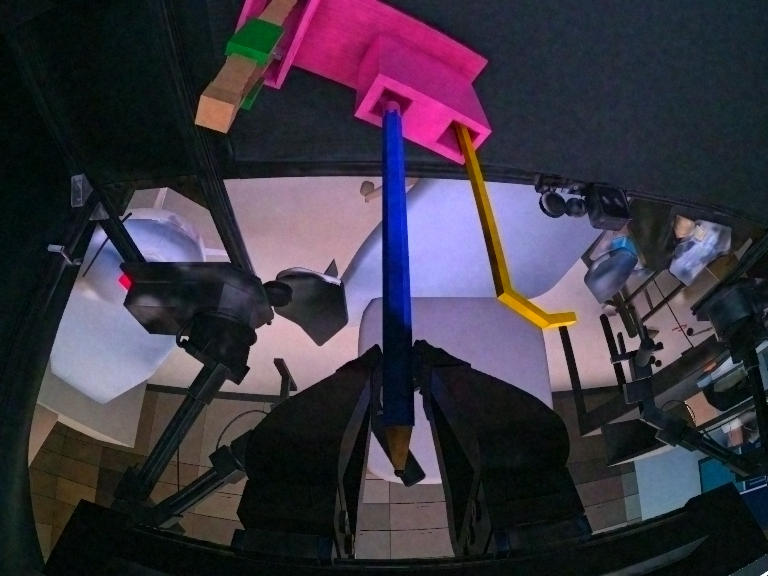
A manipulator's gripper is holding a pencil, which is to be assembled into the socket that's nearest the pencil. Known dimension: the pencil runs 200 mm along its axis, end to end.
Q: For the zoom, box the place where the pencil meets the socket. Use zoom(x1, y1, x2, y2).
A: zoom(350, 60, 450, 160)
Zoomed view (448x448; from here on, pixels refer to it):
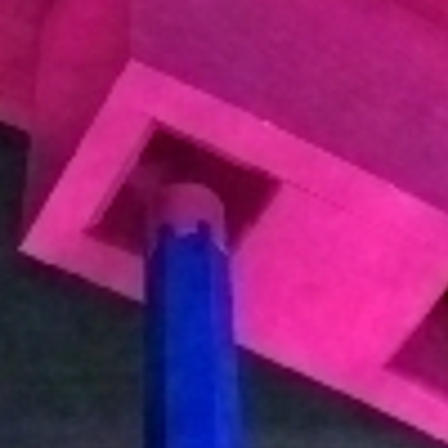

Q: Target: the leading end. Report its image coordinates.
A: [185, 209]

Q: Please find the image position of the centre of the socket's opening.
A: [182, 206]

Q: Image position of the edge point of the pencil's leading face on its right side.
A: [224, 208]

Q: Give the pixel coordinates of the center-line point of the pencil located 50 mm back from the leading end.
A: [192, 444]

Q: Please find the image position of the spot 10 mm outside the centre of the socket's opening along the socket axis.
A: [184, 241]

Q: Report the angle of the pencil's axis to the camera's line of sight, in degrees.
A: 33.8 degrees

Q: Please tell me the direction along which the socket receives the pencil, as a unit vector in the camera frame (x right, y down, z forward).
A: [-0.01, -0.83, 0.56]

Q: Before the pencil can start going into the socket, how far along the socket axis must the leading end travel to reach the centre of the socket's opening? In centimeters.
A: 0.12 cm

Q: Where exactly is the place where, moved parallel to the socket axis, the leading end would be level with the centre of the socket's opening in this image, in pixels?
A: [185, 205]

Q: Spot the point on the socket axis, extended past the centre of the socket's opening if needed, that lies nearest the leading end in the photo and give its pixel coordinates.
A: [182, 210]

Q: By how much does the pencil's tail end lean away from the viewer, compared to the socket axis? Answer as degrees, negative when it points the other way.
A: +5.1

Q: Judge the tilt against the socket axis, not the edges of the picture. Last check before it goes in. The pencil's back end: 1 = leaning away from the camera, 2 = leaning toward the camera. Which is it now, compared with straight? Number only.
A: 1

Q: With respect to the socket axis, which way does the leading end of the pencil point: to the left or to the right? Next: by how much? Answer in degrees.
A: Right, 0.6 degrees

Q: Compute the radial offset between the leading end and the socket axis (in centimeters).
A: 0.04 cm
